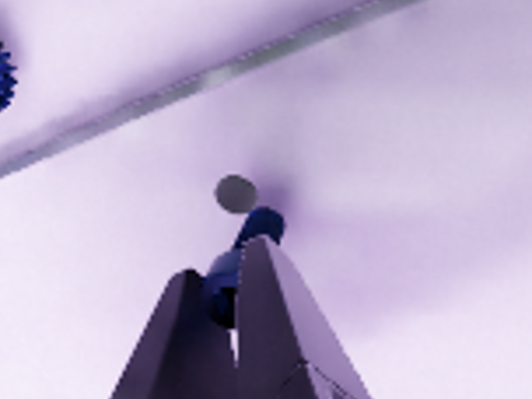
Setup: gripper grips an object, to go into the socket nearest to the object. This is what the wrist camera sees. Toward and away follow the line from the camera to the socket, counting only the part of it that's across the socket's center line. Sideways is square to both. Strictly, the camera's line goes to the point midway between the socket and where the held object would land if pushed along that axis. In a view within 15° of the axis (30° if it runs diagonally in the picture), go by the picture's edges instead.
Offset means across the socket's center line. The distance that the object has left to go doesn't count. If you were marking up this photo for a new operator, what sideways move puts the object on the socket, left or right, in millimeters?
Left, 7.9 mm
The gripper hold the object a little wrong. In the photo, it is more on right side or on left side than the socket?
Right side
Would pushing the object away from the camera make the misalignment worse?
Yes
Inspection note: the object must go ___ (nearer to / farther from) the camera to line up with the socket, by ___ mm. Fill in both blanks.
Nearer to, 2.0 mm
